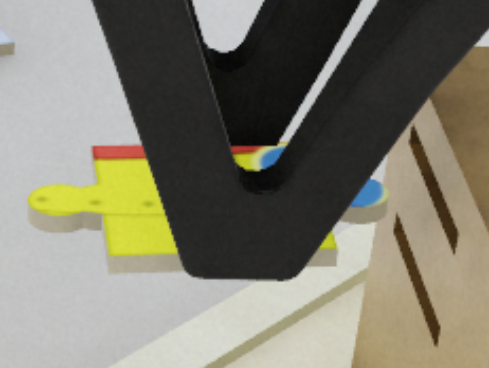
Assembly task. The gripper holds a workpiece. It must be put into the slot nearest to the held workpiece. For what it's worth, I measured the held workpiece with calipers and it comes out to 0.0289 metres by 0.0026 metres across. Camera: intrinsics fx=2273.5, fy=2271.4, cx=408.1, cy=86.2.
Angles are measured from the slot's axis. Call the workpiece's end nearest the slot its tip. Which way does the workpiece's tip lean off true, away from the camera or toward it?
Toward

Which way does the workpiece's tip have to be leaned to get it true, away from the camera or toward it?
Away

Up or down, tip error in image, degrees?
Up 4°

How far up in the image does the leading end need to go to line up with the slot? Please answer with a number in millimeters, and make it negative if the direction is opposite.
1.9
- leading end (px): (387, 199)
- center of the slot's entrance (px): (432, 186)
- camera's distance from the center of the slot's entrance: 30.3 cm
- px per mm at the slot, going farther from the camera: 1.9
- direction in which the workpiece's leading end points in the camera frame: [0.98, -0.02, 0.21]
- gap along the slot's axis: 5.6 mm
